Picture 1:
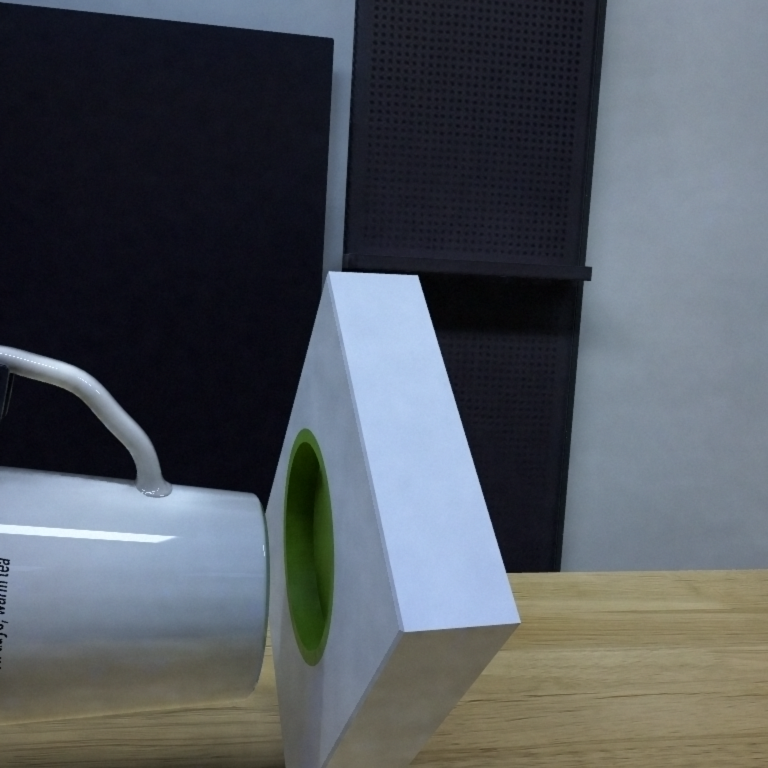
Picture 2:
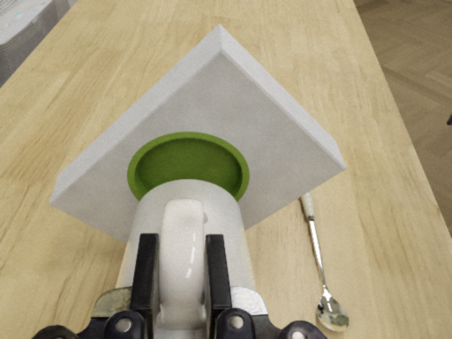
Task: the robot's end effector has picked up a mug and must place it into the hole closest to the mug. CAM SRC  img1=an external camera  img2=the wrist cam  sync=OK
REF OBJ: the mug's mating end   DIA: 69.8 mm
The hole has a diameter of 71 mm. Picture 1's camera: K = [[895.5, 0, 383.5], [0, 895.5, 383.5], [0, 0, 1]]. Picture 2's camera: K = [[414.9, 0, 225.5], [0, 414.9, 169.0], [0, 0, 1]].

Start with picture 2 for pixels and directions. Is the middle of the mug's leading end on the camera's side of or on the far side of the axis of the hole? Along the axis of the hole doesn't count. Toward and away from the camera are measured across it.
Far side

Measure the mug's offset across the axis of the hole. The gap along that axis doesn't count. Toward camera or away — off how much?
16.4 mm away from the camera.

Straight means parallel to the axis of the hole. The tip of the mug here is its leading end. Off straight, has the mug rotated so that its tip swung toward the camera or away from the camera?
Away from the camera

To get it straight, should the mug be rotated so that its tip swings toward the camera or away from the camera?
Toward the camera

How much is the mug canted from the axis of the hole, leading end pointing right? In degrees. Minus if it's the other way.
1

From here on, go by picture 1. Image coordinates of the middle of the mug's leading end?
(252, 594)

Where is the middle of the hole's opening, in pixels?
(305, 544)

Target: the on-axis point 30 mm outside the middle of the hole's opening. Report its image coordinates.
(217, 549)

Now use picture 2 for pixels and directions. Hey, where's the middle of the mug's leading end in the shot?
(188, 216)

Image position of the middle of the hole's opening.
(189, 179)

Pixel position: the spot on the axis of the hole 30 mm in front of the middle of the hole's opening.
(188, 214)

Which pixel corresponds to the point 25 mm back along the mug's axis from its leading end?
(188, 246)

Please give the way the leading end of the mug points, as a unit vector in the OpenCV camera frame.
[-0.05, -0.63, 0.77]

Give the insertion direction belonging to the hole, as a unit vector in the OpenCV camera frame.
[-0.06, -0.68, 0.73]

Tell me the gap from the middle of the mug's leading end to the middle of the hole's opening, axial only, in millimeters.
18.0

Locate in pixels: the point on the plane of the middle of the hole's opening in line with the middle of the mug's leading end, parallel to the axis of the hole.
(189, 196)

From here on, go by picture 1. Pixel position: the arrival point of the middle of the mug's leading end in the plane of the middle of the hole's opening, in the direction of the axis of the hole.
(304, 590)

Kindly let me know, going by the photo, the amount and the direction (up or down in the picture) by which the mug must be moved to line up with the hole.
Up, 15.6 mm

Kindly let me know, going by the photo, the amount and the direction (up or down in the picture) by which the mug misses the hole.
Down, 15.6 mm
